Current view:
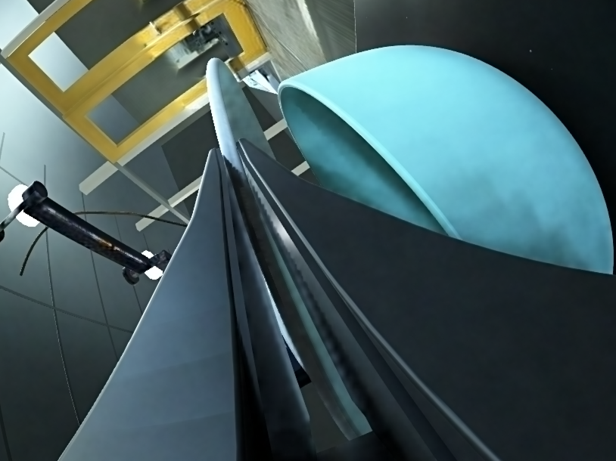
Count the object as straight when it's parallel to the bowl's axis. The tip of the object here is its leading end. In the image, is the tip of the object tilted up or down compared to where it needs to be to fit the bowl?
down
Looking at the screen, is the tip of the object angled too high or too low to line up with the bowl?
Too low
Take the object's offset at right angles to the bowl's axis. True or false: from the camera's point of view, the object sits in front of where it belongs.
False
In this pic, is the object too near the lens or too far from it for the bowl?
Too far
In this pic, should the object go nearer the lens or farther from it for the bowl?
Nearer
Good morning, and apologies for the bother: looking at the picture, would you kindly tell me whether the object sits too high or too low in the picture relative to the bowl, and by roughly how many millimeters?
Too high, by 30 mm
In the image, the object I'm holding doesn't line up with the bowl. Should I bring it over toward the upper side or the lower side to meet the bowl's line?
lower
